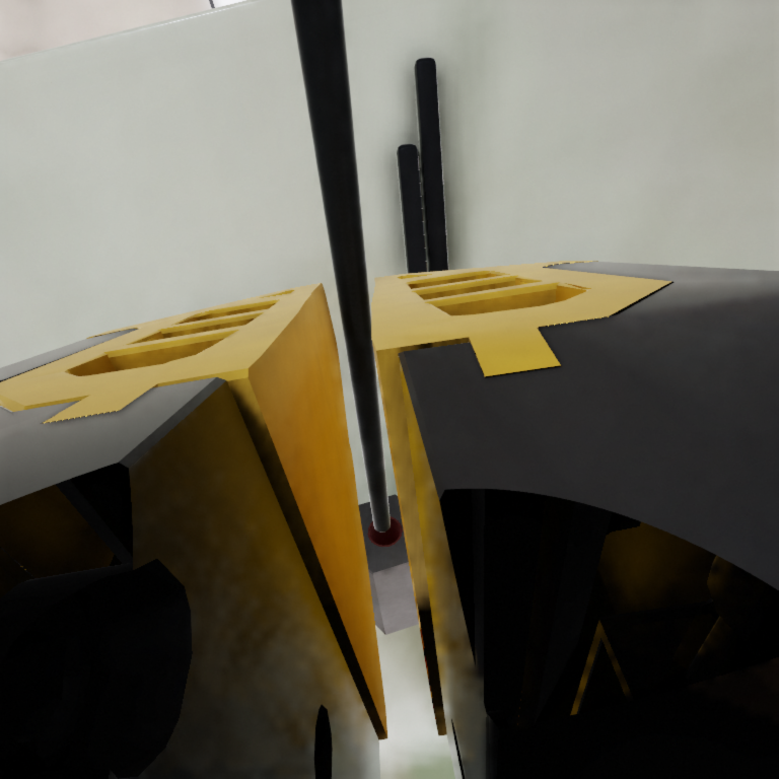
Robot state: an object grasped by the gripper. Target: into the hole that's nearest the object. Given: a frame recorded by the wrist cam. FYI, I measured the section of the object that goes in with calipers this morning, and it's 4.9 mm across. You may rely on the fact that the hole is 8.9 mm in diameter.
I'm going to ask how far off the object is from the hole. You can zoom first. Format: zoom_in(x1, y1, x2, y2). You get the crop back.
zoom_in(310, 450, 460, 600)
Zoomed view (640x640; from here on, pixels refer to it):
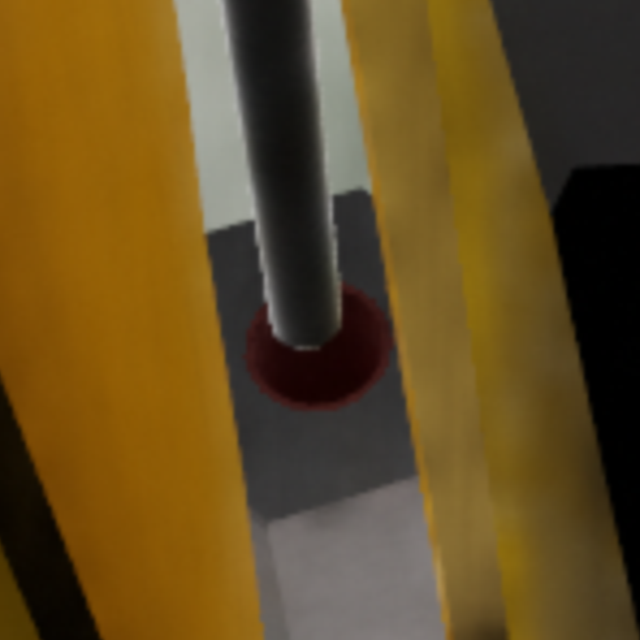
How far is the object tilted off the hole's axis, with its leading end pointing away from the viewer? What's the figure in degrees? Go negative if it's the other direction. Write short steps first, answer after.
If it were straight, the object would be seen about 32° from end-on
It's seen about 36° from end-on
Its tail end leans 36 - 32 = 4° away from the viewer, so its leading end points toward the viewer
=> -4
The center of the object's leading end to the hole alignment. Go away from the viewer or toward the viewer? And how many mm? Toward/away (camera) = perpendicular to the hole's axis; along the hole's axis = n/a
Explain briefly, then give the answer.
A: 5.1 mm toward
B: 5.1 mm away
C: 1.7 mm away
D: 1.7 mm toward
Leading end at [307, 330], hole at [317, 344]
Gap along the axis ≈ 10.2 mm
Pushed straight in, it lands at [321, 413]
Its miss has a component of 69.1 px toward the viewer
Scale that way ≈ 13.52 px/mm
Offset = 69.1 / 13.52 = 5.1 mm
=> B
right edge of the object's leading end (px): [342, 324]
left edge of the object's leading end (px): [272, 336]
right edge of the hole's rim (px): [383, 333]
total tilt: 5 degrees
